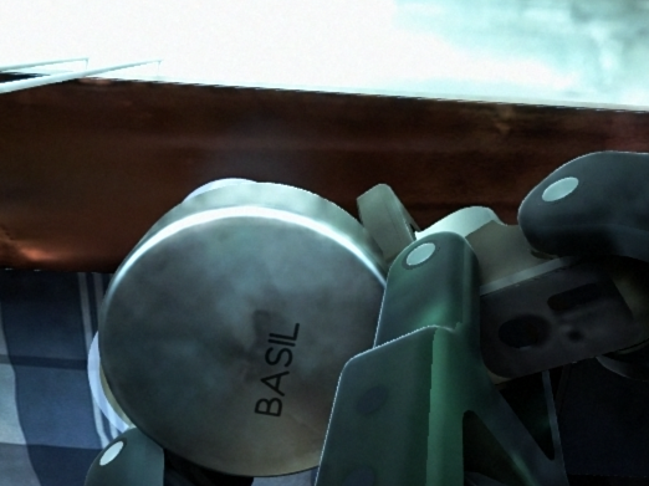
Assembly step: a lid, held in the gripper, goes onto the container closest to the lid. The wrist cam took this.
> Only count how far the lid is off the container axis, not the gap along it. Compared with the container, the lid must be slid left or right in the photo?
Left
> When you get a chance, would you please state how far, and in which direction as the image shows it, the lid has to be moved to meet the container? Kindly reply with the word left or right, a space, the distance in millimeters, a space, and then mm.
left 9.7 mm
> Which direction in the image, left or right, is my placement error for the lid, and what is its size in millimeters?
Right, 9.7 mm
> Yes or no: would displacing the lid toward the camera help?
No
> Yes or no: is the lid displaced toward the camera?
Yes
